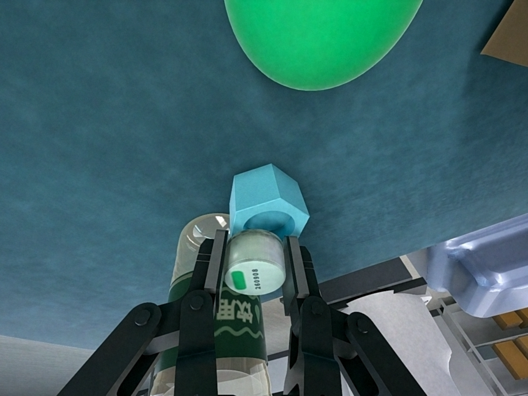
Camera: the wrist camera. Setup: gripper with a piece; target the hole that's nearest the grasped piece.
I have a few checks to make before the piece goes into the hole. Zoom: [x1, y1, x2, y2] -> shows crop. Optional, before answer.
[170, 150, 350, 330]
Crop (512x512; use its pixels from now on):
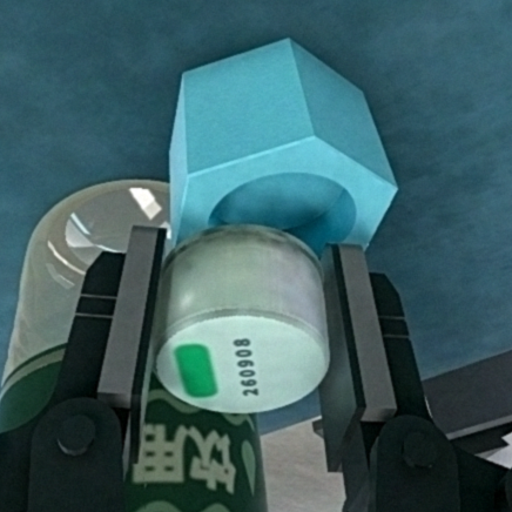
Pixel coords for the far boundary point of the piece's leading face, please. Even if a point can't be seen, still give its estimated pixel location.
(250, 331)
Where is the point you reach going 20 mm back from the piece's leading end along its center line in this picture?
(241, 367)
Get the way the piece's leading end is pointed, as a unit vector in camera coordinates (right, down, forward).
[-0.02, -0.60, 0.80]
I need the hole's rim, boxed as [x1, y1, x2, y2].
[207, 172, 356, 268]
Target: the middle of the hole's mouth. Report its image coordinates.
(282, 224)
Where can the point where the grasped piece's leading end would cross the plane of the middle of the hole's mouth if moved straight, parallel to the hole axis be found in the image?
(234, 211)
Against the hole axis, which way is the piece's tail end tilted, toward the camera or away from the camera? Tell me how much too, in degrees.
toward, 7°
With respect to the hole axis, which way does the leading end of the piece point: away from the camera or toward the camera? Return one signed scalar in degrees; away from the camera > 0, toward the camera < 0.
+7
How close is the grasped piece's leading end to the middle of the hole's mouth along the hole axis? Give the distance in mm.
19 mm
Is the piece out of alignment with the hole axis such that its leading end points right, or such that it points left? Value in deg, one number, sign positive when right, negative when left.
+5
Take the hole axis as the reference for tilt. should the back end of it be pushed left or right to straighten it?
right
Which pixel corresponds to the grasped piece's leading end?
(242, 281)
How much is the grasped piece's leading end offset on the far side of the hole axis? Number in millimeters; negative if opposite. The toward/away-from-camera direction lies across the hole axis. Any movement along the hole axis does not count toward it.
-7
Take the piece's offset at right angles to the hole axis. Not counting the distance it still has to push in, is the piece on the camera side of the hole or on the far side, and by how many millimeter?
On the camera side, 7 mm.
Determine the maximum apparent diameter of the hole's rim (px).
150 px
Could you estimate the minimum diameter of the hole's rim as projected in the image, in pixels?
94 px
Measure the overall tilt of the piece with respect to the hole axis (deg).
9°
